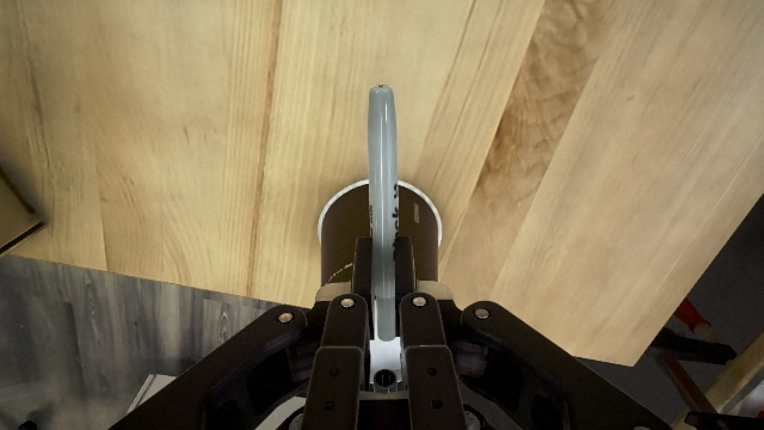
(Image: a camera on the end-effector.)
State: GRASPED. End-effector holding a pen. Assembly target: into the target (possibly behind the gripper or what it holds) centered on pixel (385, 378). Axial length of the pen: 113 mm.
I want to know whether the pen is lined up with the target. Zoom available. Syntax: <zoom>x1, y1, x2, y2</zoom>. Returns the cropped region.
<zoom>300, 270, 460, 430</zoom>
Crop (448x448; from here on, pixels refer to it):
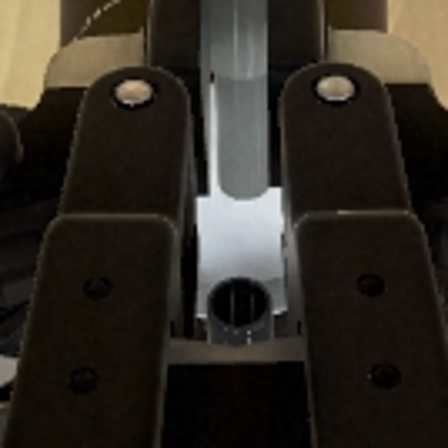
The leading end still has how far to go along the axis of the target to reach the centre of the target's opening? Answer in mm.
35.2 mm
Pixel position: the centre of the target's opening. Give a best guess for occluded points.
x=239, y=302
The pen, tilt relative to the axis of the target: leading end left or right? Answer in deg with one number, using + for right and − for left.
-1
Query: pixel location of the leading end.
x=244, y=179
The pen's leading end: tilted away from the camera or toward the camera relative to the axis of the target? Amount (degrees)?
0°
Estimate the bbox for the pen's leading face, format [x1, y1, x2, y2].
[217, 160, 271, 200]
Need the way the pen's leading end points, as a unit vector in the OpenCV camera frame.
[0.02, 0.87, 0.49]
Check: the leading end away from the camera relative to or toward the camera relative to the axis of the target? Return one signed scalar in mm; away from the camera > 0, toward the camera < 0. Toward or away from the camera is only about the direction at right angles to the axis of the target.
-4.3
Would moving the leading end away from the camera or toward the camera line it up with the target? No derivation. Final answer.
away
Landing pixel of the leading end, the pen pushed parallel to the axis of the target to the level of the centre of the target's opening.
x=249, y=322
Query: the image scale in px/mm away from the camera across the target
4.5
